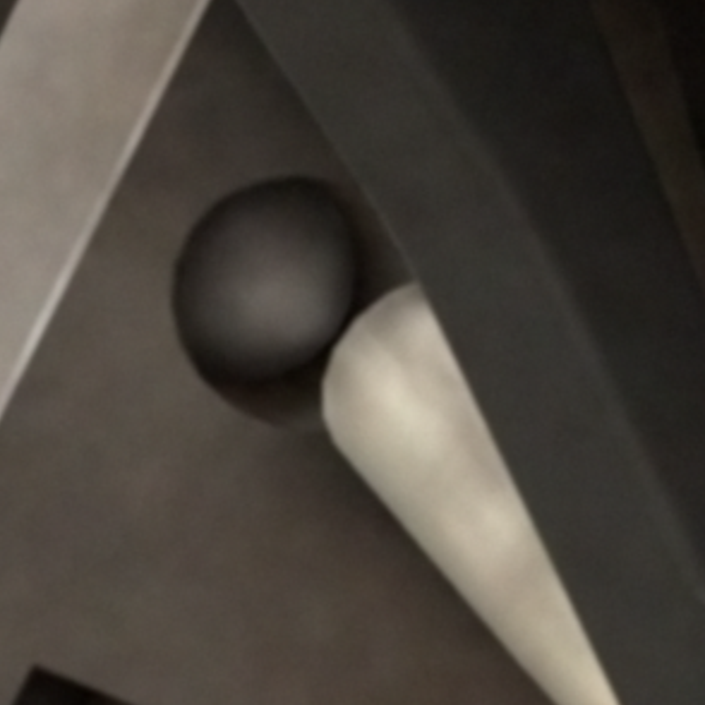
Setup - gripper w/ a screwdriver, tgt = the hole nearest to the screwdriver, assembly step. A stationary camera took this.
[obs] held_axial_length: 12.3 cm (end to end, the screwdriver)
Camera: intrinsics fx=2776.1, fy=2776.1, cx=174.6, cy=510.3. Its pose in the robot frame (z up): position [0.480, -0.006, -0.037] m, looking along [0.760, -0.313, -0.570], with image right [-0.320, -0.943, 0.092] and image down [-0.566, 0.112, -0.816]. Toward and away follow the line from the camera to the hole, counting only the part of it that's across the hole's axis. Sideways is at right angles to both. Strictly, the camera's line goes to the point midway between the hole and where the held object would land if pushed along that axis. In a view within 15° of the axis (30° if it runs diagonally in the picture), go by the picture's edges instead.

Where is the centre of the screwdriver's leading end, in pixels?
(432, 371)
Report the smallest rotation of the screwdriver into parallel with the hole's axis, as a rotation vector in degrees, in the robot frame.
[-3, 22, -8]
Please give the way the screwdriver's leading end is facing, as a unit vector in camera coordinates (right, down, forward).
[-0.45, -0.60, 0.66]
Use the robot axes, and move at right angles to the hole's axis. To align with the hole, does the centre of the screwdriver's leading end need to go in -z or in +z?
+z
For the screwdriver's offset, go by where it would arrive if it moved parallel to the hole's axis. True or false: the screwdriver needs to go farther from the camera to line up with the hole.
False
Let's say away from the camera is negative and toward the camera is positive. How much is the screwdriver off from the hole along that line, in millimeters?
-6.6 mm
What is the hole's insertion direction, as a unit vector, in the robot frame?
[0.95, 0.00, -0.31]
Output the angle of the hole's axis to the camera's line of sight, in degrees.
26°
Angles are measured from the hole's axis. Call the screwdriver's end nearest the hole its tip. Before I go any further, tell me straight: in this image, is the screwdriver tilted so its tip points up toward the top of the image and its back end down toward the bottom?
Yes
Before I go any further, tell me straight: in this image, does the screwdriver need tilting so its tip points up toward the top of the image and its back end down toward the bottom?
No
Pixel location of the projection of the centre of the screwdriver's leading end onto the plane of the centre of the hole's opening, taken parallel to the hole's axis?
(404, 354)
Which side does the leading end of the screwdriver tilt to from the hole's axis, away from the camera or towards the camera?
Towards
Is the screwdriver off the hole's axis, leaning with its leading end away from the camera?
No
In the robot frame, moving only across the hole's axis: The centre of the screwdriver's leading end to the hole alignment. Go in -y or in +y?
+y
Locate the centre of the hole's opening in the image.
(304, 305)
